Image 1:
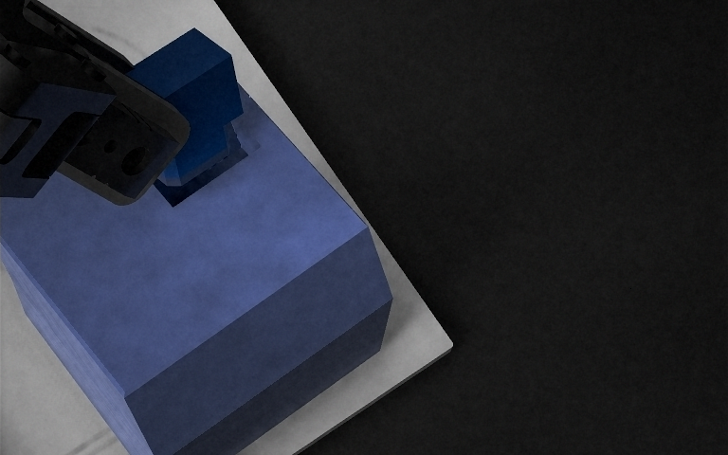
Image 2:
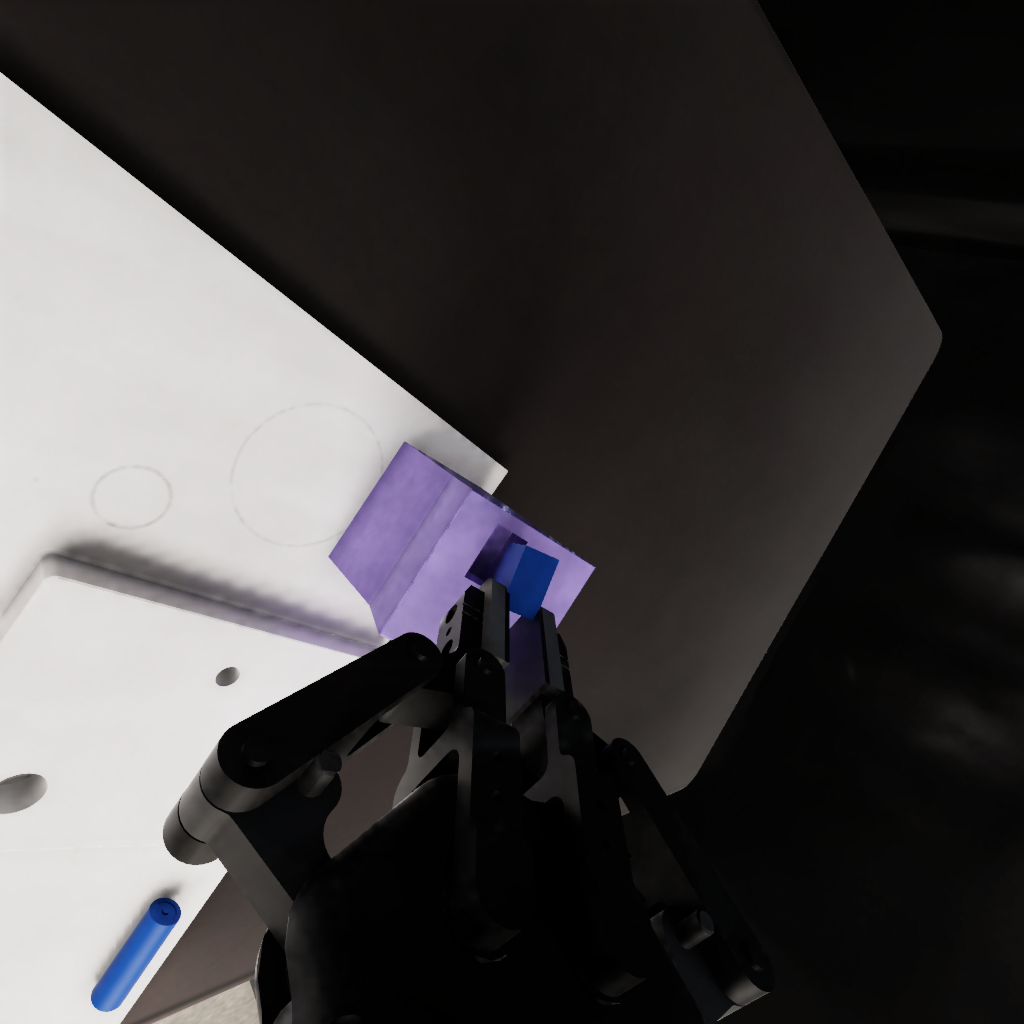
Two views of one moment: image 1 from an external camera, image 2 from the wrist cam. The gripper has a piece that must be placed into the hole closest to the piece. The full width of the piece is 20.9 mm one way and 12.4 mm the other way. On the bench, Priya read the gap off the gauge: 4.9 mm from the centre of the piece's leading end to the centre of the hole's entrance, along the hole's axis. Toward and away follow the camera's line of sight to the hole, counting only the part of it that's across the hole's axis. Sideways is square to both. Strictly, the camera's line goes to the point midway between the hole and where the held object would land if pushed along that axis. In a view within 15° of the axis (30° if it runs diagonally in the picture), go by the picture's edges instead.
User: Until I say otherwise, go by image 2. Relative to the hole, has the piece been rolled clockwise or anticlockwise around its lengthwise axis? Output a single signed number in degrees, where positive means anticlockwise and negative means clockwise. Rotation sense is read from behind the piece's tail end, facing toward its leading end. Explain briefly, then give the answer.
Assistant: Across its leading end, its midline runs from [496, 595] to [514, 552]
Matched to the hole, that would run from [493, 594] to [516, 553]
So it's rolled about 7° anticlockwise
Answer: +7
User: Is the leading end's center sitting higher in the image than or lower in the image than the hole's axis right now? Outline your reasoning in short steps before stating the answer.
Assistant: Leading end at [505, 574], hole at [496, 559]
Gap along the axis ≈ 4.9 mm
Pushed straight in, it lands at [500, 569]
Its miss has a component of 11.1 px toward the bottom of the picture
Scale that way ≈ 2.62 px/mm
Offset = 11.1 / 2.62 = 4.2 mm
Answer: lower
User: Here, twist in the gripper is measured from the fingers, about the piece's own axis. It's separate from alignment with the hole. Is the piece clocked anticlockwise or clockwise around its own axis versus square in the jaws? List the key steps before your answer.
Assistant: Across its leading end, its midline runs from [496, 595] to [514, 552]
Square in the fingers, that would run from [493, 594] to [516, 553]
So it's rolled about 7° anticlockwise
Answer: anticlockwise
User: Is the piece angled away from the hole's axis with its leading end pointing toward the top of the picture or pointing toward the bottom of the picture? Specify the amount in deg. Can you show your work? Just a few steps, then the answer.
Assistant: Leading end at [505, 574]
20 mm back along its center line: [524, 581]
If it were straight, that would be at [525, 593]
The difference has a component of 12.4 px toward the top of the picture
At about 2.89 px/mm, that's 12.4 / 2.89 = 4.3 mm
Its tail end leans asin(4.3 / 20) = 12° that way, so its leading end points toward the bottom of the picture
Answer: down, 12°
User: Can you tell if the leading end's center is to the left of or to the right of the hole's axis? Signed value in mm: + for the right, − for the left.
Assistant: +1.6
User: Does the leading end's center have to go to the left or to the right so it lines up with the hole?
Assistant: left
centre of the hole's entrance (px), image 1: [199, 156]
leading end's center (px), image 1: [193, 160]
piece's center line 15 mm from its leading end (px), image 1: [181, 107]
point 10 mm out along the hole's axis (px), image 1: [187, 128]
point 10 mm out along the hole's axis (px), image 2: [505, 567]
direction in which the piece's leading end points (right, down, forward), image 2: [-0.32, -0.01, 0.95]
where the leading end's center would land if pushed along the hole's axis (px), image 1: [198, 174]
